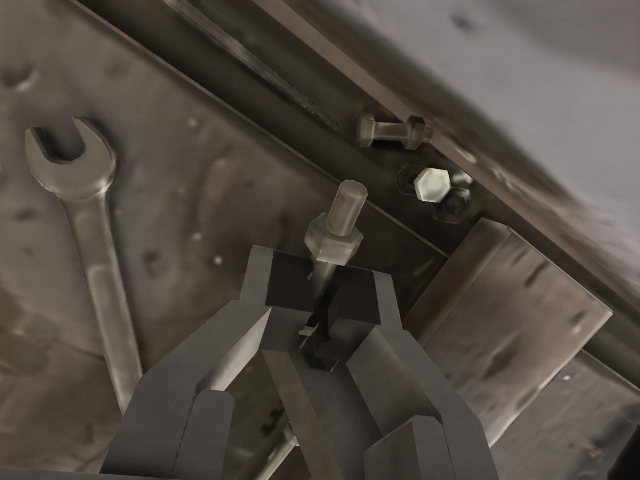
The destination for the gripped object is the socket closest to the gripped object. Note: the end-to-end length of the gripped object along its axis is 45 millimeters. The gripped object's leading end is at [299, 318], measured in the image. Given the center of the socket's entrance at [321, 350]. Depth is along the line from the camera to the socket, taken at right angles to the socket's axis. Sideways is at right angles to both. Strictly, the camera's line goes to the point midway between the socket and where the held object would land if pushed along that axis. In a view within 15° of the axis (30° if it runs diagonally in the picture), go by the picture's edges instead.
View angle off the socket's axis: 31 deg
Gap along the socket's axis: 7.1 mm
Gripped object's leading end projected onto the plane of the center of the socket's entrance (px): [293, 331]
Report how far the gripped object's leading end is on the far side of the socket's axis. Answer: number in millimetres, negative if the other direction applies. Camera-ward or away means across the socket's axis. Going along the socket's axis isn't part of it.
0.9
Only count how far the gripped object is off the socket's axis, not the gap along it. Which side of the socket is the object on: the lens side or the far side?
the far side
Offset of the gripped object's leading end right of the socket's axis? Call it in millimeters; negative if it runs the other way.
-9.7
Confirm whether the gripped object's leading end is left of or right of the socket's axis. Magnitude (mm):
Left, 9.7 mm
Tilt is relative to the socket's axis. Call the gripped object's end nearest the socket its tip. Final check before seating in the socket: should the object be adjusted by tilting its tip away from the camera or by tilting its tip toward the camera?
It should be adjusted by tilting its tip 4° away from the camera.
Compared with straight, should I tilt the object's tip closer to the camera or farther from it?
Farther from the camera.
